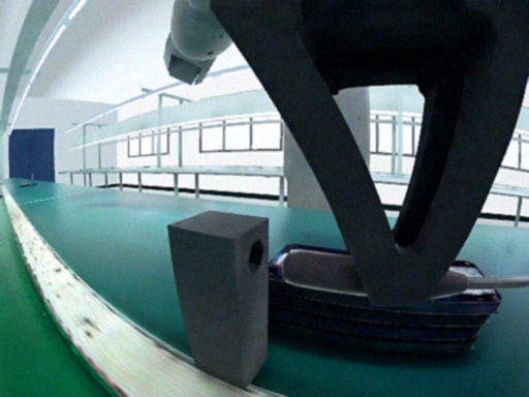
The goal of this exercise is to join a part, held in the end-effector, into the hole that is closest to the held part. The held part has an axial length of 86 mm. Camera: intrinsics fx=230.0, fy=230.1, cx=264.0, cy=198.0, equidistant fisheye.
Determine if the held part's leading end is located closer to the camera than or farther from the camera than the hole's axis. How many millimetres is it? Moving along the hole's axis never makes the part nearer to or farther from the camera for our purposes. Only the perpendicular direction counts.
closer, 7.1 mm
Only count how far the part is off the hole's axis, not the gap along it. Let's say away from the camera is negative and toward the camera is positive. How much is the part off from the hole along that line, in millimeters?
+7.1 mm
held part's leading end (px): [285, 265]
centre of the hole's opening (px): [256, 256]
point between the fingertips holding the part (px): [389, 292]
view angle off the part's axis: 75°
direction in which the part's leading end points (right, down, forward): [-0.92, -0.08, 0.39]
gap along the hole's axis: 12.5 mm
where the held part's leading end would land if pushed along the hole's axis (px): [246, 257]
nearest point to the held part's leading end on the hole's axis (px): [292, 263]
